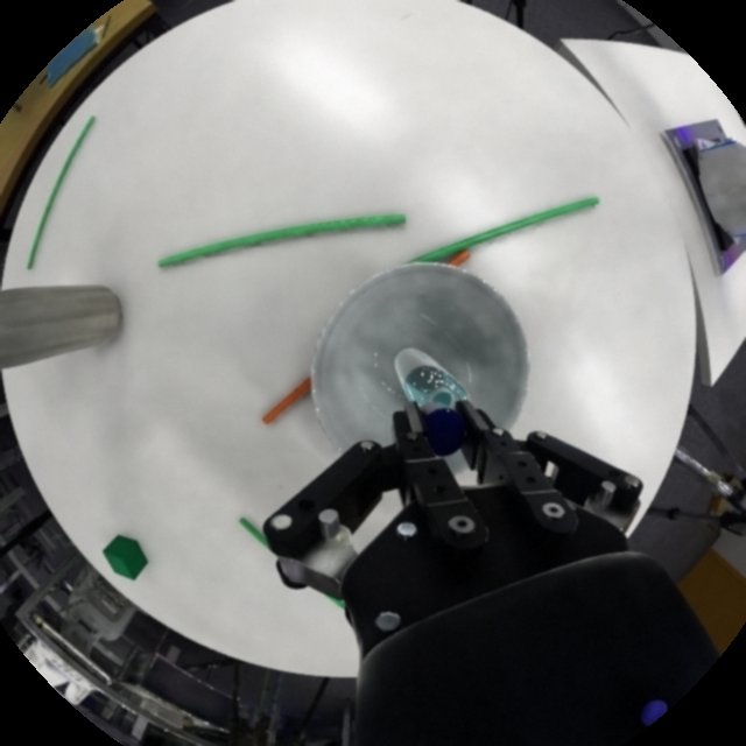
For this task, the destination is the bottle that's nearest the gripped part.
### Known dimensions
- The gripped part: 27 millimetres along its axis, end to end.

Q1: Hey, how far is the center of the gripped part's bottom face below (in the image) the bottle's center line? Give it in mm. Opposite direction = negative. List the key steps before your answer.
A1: Leading end at (433, 422), bottle at (440, 399)
Gap along the axis ≈ 19.4 mm
Pushed straight on, it lands at (427, 411)
Its miss has a component of 11.7 px down in the image
Scale that way ≈ 1.53 px/mm
Offset = 11.7 / 1.53 = 7.6 mm
Answer: 7.6

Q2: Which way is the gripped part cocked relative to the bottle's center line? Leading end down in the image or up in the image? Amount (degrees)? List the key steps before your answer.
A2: Leading end at (433, 422)
20 mm back along its center line: (440, 430)
If it were straight, that would be at (440, 436)
The difference has a component of 5.8 px up in the image
At about 1.82 px/mm, that's 5.8 / 1.82 = 3.2 mm
Its back end leans asin(3.2 / 20) = 9° that way, so its leading end points down in the image
Answer: down, 9°

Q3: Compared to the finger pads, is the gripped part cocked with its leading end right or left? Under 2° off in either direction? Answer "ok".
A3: ok

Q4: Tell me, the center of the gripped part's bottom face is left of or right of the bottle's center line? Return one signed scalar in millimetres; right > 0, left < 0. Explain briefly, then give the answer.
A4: Leading end at (433, 422), bottle at (440, 399)
Gap along the axis ≈ 19.4 mm
Pushed straight on, it lands at (427, 411)
Its miss has a component of 13.0 px left
Scale that way ≈ 1.56 px/mm
Offset = 13.0 / 1.56 = 8.3 mm
Answer: -8.3
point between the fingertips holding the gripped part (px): (434, 418)
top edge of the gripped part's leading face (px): (433, 401)
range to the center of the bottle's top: 19.4 cm
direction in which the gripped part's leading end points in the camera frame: [-0.01, -0.05, 1.00]
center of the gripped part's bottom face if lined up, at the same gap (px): (448, 409)
